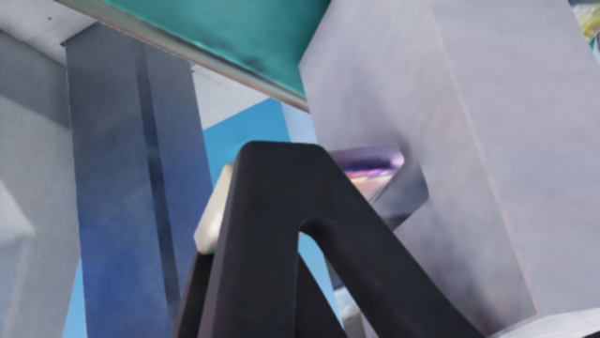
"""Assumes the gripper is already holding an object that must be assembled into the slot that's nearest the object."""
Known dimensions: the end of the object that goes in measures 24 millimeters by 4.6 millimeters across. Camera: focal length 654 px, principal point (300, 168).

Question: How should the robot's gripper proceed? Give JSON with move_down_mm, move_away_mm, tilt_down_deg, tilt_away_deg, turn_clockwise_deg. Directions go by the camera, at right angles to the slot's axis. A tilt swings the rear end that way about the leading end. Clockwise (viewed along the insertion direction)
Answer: {"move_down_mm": 4.6, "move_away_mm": 0.2, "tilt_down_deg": -5, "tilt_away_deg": 6, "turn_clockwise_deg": 6}
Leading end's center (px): (374, 186)
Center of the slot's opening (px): (391, 209)
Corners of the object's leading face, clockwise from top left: (397, 139), (408, 160), (353, 227), (345, 207)
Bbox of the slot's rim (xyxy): [359, 157, 430, 253]
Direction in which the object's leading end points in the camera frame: [0.87, -0.12, 0.47]
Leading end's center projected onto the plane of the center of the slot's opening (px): (390, 185)
